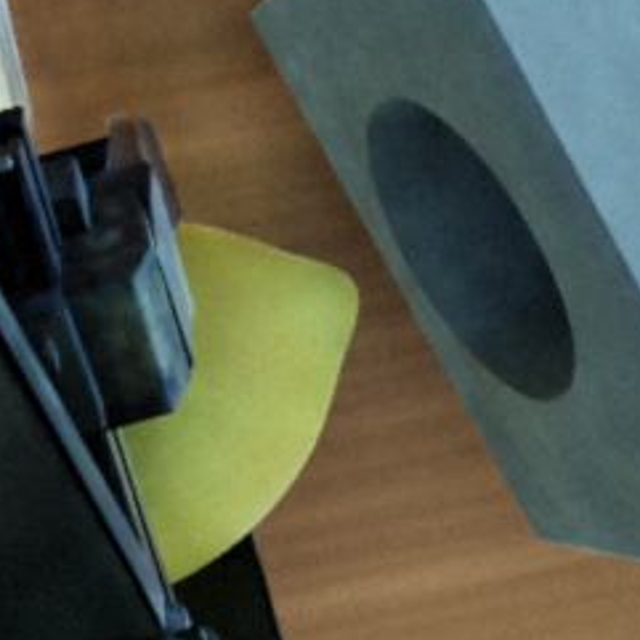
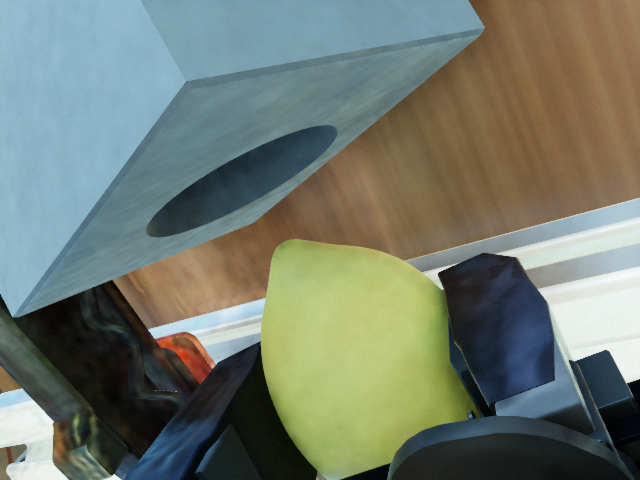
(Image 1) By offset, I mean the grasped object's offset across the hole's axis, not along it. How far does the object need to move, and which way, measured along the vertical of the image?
3.2 mm toward the bottom
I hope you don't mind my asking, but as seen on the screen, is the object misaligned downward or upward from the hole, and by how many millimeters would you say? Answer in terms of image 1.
Upward, 3.2 mm
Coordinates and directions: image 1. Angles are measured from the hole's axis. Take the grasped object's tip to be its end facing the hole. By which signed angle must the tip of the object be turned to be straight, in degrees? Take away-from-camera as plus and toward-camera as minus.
+11°
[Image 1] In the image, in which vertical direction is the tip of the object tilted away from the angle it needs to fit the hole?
Down
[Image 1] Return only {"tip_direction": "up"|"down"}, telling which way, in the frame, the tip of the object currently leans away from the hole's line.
{"tip_direction": "down"}
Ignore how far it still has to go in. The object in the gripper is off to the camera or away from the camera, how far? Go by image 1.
Away from the camera, 2.7 mm.
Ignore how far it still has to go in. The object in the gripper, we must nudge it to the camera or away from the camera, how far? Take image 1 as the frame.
To the camera, 2.7 mm.
